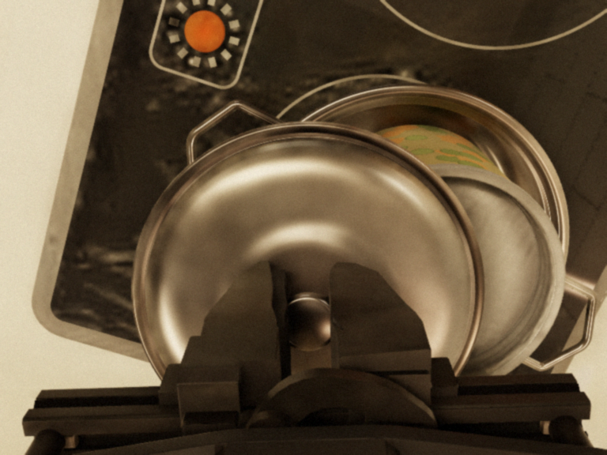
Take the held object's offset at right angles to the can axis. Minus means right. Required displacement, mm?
-33.7 mm

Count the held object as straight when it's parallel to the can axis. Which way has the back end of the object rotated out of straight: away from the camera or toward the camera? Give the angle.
Toward the camera, 5°

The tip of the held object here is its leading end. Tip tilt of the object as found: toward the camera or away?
As found, the tip is tilted 5° away from the camera.

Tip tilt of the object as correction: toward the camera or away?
As correction, the tip should be tilted 5° toward the camera.
